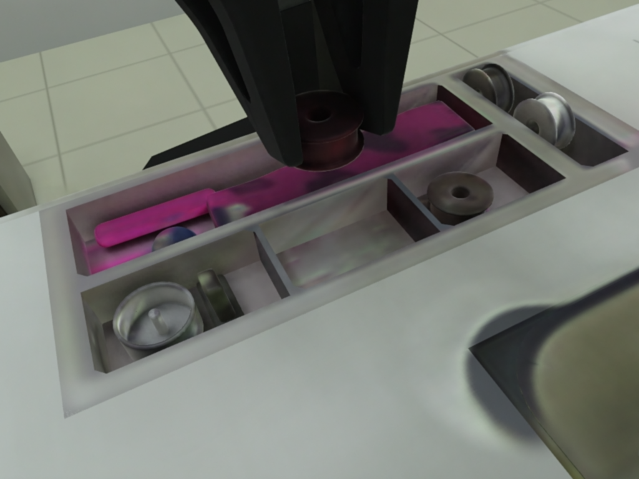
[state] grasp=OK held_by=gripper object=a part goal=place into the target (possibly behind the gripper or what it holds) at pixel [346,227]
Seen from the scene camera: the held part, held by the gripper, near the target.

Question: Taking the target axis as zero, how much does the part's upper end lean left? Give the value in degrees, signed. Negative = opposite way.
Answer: 0

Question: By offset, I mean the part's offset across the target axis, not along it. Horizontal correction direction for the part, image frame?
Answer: right

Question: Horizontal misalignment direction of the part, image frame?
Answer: left

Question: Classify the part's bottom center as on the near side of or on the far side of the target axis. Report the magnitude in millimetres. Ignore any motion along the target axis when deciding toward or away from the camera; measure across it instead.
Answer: Near side, 2.7 mm

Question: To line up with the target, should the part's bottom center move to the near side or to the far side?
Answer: Far side
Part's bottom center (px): (321, 144)
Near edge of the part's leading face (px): (322, 171)
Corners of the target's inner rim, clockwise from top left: (257, 224), (387, 174), (441, 231), (297, 292)
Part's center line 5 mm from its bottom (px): (319, 126)
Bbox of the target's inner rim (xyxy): [257, 174, 441, 292]
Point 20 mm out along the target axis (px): (343, 173)
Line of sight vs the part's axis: 54°
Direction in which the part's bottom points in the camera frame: [0.08, 0.68, 0.73]
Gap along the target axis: 31.8 mm
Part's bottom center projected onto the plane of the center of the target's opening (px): (330, 236)
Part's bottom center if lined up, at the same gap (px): (341, 136)
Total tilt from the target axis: 0°
